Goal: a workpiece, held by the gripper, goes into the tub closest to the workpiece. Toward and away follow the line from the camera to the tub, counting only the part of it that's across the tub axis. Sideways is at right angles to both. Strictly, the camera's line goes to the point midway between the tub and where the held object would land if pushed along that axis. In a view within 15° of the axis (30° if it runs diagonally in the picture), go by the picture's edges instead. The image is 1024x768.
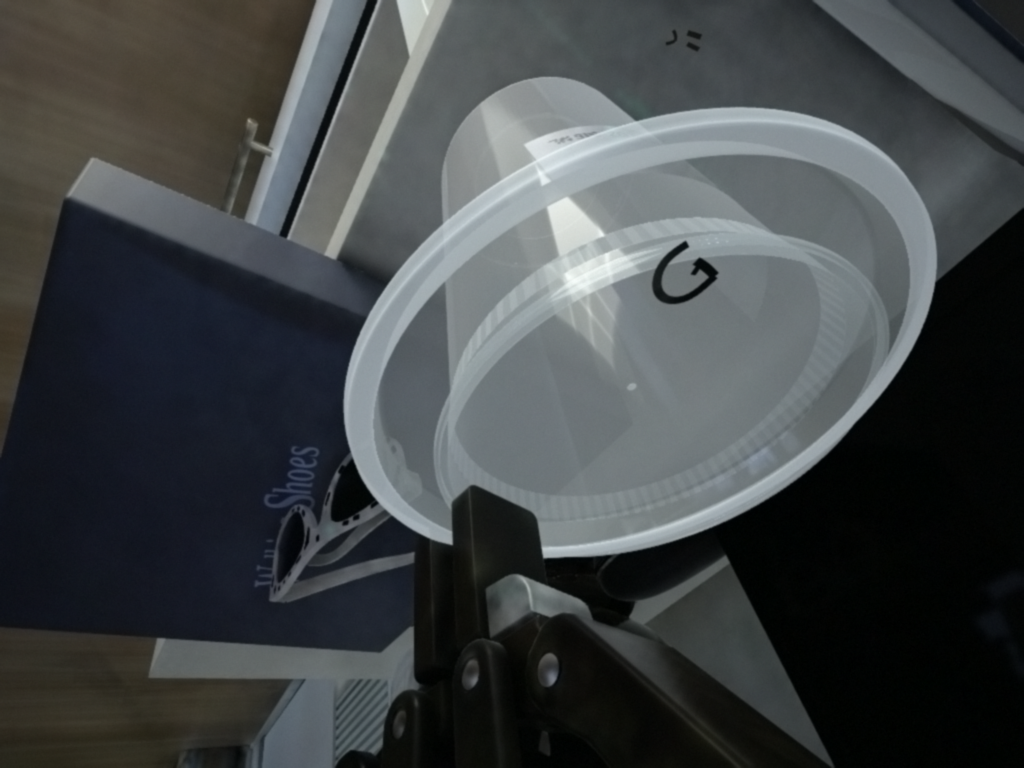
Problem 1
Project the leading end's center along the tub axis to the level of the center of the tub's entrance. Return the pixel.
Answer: (619, 361)
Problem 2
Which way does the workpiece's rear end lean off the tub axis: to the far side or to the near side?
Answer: far side
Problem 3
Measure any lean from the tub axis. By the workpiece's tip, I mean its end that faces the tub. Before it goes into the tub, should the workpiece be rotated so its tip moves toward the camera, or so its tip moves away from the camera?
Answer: It should be rotated so its tip moves away from the camera.
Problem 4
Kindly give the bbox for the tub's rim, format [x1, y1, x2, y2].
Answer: [448, 254, 870, 551]
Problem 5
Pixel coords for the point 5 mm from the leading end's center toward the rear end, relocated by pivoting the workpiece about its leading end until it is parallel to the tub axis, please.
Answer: (639, 402)
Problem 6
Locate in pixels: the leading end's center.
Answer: (631, 385)
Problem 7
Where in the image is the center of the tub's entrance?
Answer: (660, 438)
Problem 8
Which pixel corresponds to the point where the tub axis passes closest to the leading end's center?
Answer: (670, 461)
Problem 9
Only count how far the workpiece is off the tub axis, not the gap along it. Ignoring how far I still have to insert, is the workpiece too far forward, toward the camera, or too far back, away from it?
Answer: It's too far forward.
